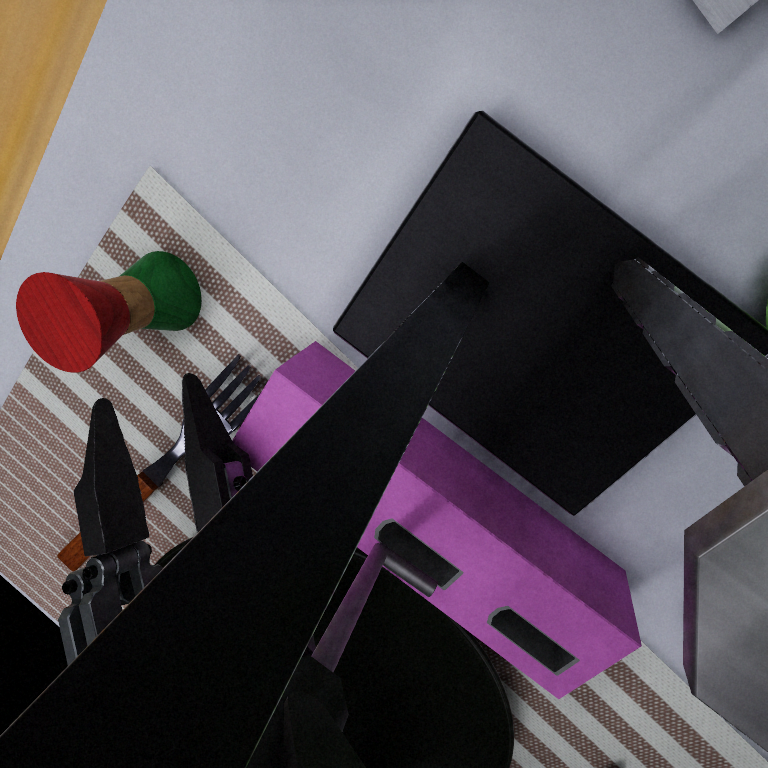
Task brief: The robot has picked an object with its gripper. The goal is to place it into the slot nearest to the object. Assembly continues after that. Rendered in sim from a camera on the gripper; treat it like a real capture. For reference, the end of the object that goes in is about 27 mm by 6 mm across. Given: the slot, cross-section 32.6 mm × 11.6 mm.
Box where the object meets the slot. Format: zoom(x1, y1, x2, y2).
zoom(160, 328, 600, 768)
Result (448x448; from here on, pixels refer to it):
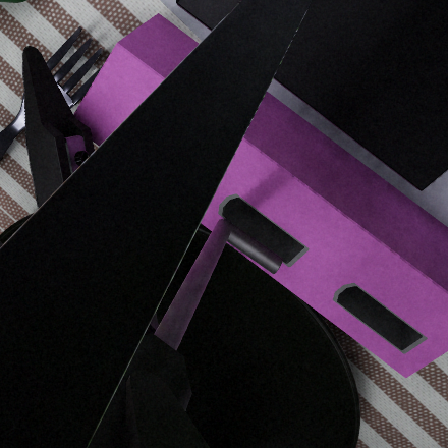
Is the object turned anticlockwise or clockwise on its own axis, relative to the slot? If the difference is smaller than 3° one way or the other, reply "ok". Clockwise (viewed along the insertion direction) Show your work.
Across its leading end, its midline runs from (218, 220) to (279, 263)
Matched to the slot, that would run from (220, 217) to (277, 266)
So it's rolled about 6° anticlockwise
Answer: anticlockwise
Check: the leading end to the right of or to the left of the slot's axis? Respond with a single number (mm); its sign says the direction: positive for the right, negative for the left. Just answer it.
-3.0
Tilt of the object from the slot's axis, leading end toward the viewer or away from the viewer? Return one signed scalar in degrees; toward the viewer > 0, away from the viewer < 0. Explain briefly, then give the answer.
Leading end at (248, 241)
50 mm back along its center line: (224, 309)
If it were straight, that would be at (206, 359)
The difference has a component of 43.2 px toward the viewer
At about 2.47 px/mm, that's 43.2 / 2.47 = 17.5 mm
Its back end leans asin(17.5 / 50) = 20° that way, so its leading end points away from the viewer
Answer: -20
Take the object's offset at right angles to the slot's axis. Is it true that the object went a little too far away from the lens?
Yes
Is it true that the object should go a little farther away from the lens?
No
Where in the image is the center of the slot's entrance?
(261, 229)
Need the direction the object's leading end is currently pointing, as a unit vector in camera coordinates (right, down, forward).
[0.17, -0.03, 0.99]
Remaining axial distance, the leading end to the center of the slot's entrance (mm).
5.2 mm
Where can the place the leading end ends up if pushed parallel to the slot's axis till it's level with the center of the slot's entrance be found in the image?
(251, 232)
